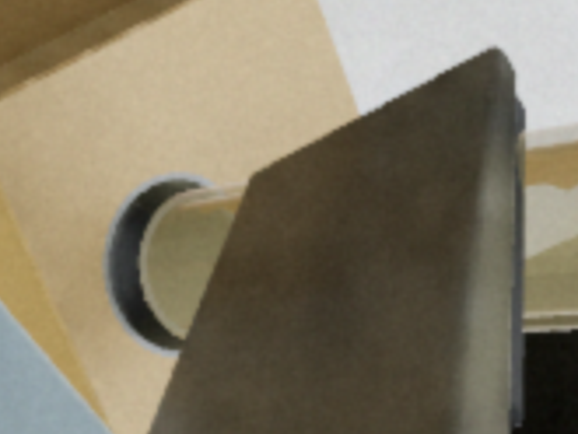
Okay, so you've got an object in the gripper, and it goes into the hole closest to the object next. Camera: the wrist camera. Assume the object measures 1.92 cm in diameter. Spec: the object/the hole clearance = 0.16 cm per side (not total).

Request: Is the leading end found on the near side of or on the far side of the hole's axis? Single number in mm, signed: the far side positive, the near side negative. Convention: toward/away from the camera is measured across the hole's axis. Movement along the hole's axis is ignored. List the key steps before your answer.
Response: Leading end at (202, 266), hole at (181, 265)
Gap along the axis ≈ 9.4 mm
Pushed straight in, it lands at (159, 267)
Its miss has a component of 22.1 px to the near side
Scale that way ≈ 6.33 px/mm
Offset = 22.1 / 6.33 = 3.5 mm
=> -3.5

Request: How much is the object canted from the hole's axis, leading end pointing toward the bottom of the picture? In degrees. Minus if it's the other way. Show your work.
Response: Leading end at (202, 266)
50 mm back along its center line: (501, 235)
If it were straight, that would be at (503, 265)
The difference has a component of 30.6 px toward the top of the picture
At about 10.14 px/mm, that's 30.6 / 10.14 = 3.0 mm
Its tail end leans asin(3.0 / 50) = 3° that way, so its leading end points toward the bottom of the picture
=> 3

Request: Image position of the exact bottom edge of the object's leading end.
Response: (206, 344)

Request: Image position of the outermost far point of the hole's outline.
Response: (249, 265)

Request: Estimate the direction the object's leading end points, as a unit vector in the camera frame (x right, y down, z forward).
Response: [-0.61, 0.04, 0.79]

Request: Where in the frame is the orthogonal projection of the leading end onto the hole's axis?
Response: (225, 265)
